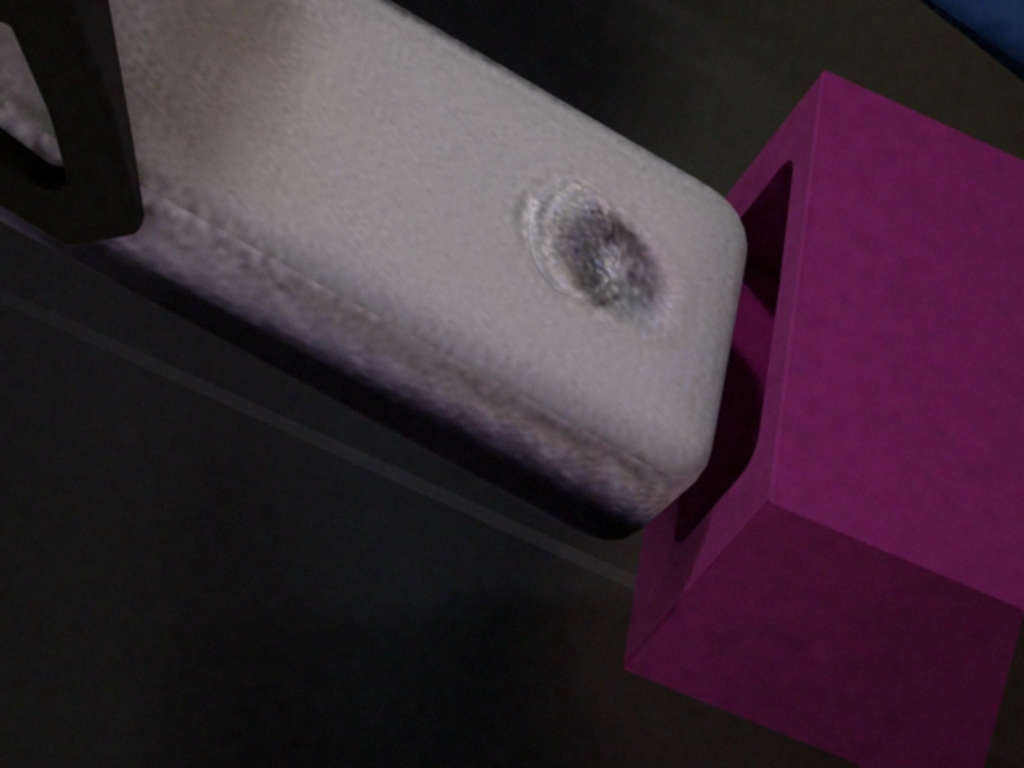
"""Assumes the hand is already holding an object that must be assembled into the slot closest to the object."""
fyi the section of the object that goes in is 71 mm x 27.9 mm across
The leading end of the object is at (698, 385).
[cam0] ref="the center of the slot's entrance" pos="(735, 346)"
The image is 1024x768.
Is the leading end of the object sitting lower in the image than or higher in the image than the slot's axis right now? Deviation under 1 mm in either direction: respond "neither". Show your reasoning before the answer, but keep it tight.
Leading end at (698, 385), slot at (735, 346)
Gap along the axis ≈ 3.5 mm
Pushed straight in, it lands at (716, 393)
Its miss has a component of 50.7 px toward the bottom of the picture
Scale that way ≈ 5.59 px/mm
Offset = 50.7 / 5.59 = 9.1 mm
Final answer: lower
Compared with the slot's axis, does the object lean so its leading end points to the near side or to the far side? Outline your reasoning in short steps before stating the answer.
Leading end at (698, 385)
50 mm back along its center line: (462, 253)
If it were straight, that would be at (446, 277)
The difference has a component of 3.3 px to the near side
At about 1.16 px/mm, that's 3.3 / 1.16 = 2.8 mm
Its rear end leans asin(2.8 / 50) = 3° that way, so its leading end points to the far side
Final answer: far side
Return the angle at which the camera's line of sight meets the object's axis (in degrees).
71
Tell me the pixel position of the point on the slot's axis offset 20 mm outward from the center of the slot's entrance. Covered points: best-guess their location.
(636, 303)
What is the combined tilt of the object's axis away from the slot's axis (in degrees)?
7
